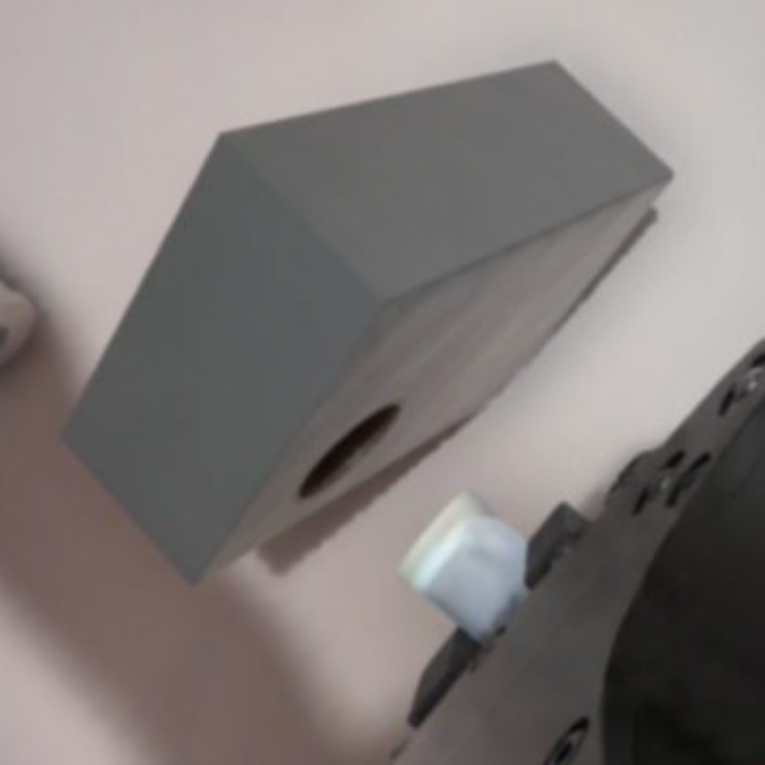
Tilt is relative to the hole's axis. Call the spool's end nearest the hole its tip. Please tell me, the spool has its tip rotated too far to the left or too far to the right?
Too far to the left.
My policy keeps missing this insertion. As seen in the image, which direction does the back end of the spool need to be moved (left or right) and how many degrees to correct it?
Left, 6 degrees
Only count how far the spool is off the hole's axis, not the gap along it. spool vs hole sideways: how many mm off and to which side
0.7 mm, right
